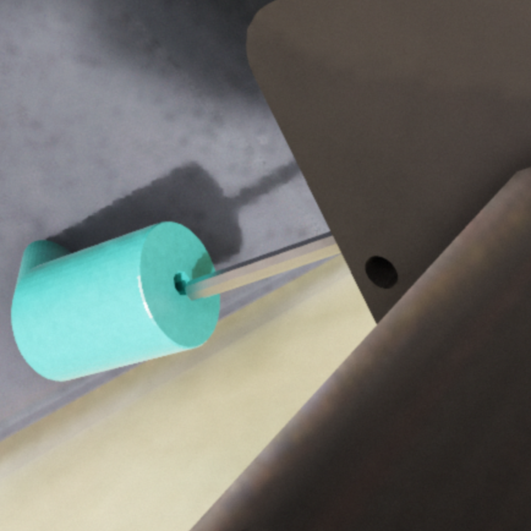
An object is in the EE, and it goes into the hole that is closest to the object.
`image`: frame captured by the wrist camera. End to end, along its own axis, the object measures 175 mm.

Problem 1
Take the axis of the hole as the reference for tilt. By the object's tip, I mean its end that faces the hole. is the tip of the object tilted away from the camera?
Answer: no

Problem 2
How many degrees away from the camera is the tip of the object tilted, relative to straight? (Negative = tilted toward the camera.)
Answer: -2°

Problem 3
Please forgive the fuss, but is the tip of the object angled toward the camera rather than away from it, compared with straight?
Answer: Yes

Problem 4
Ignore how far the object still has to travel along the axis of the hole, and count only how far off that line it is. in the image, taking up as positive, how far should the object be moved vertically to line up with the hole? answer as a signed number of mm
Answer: +2.6 mm

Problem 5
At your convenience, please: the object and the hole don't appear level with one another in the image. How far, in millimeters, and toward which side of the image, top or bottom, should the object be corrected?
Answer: Toward the top, 2.6 mm

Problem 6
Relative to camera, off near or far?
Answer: Near

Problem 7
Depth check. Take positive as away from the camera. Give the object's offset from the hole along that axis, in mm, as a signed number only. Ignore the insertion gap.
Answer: -1.6

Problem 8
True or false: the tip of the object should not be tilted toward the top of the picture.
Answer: False
